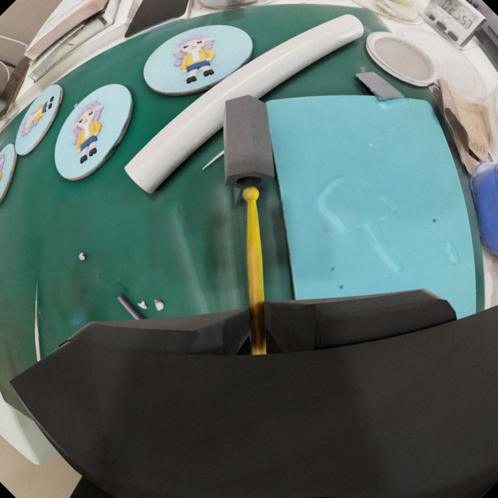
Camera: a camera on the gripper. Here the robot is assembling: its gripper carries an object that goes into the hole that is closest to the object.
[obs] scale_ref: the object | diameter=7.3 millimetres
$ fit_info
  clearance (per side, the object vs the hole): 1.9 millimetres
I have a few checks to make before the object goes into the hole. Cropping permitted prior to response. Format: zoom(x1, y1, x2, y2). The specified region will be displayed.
zoom(190, 160, 290, 260)
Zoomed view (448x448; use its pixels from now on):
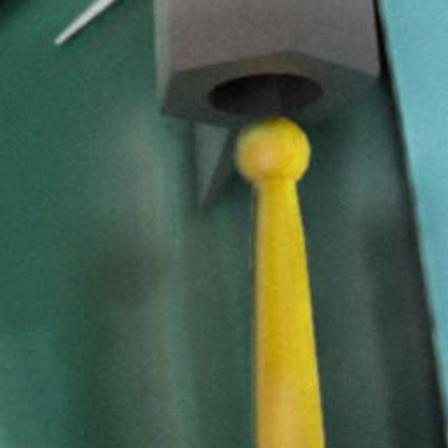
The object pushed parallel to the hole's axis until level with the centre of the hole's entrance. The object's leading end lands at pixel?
[268, 101]
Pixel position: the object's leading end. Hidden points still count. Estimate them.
[269, 116]
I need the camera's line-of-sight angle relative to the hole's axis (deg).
69.1
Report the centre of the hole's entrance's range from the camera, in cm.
10.1 cm
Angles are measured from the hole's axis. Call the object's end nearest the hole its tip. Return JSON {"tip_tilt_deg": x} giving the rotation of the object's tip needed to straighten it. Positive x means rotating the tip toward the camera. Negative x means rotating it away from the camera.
{"tip_tilt_deg": -2.6}
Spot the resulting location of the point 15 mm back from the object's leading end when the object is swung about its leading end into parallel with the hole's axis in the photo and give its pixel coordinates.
[279, 269]
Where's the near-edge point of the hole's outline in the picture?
[264, 73]
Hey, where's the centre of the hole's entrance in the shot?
[265, 95]
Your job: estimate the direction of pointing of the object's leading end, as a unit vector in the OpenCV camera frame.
[-0.06, -1.00, 0.03]
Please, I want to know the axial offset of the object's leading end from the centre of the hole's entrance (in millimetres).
1.6
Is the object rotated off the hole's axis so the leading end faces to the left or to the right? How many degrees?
0.4° right
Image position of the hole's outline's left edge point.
[207, 99]
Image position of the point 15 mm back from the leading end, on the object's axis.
[278, 270]
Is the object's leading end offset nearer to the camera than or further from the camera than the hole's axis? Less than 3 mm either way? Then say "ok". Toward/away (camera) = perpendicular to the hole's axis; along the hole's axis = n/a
ok
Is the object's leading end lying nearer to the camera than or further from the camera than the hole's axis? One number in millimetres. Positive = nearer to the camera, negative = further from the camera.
-1.6
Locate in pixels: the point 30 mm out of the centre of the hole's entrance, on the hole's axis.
[286, 412]
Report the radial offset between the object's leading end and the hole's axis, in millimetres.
1.6
